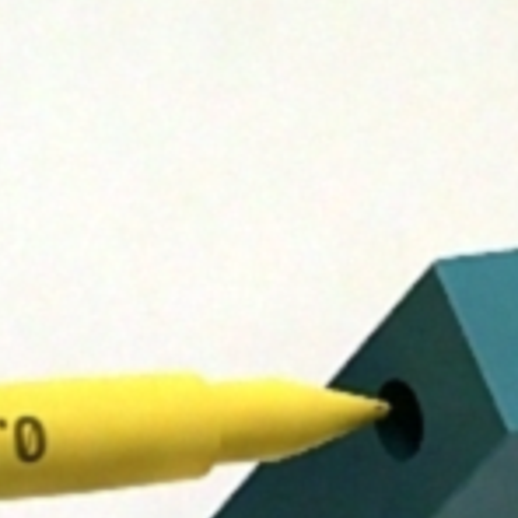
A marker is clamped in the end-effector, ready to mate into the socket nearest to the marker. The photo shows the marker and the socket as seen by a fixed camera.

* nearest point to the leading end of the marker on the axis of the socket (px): (385, 422)
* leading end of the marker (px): (390, 408)
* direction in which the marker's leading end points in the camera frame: [0.83, -0.09, 0.55]
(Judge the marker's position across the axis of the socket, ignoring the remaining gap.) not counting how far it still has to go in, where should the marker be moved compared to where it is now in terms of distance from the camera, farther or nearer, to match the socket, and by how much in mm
farther, 1.1 mm
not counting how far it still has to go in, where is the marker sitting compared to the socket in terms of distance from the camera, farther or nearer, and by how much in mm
nearer, 1.1 mm
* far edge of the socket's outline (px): (375, 423)
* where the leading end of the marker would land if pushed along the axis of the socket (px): (403, 406)
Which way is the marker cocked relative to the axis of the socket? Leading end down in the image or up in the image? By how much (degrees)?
down, 3 degrees
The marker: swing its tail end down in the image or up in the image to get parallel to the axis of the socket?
down
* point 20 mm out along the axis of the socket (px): (222, 445)
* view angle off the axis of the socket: 55 degrees
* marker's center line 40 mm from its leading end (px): (22, 440)
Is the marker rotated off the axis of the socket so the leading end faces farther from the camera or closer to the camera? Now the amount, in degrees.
closer, 1 degree
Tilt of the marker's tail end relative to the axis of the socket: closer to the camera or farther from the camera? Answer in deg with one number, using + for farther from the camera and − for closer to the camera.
1
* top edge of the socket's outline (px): (392, 379)
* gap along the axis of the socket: 1.5 mm
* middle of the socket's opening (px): (398, 420)
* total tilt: 3 degrees
